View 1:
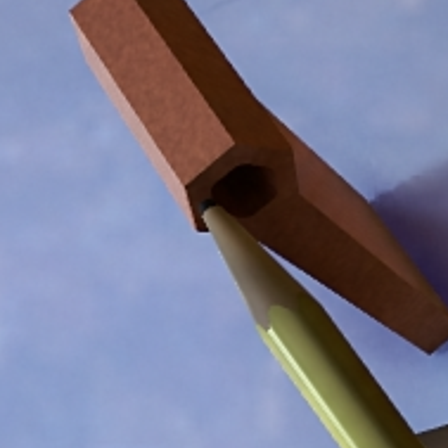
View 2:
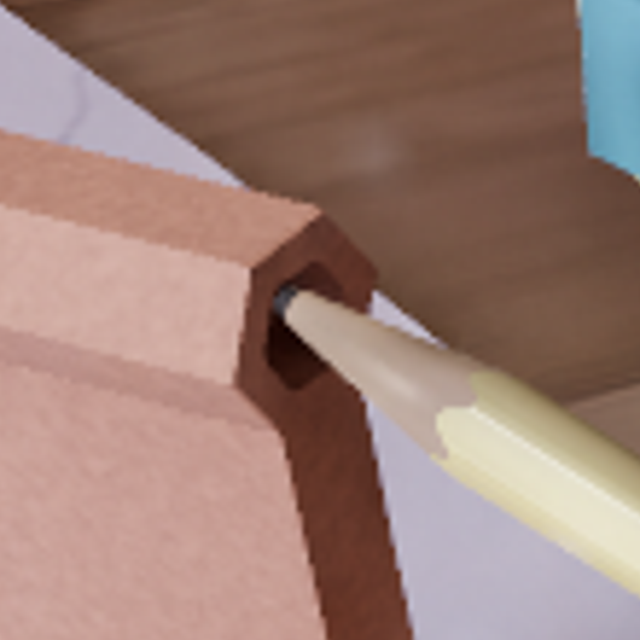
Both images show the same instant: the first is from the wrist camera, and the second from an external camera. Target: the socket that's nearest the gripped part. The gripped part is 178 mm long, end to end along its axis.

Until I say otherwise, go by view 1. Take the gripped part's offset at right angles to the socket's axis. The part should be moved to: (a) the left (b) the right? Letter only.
b

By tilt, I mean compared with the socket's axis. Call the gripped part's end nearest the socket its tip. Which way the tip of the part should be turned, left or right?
It should be turned to the right.

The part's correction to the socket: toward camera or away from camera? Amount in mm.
Away from camera, 4 mm.

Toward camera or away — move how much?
4 mm away from the camera.

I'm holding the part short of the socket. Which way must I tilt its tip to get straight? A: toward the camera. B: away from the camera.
B

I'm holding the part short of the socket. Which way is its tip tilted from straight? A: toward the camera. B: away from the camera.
A
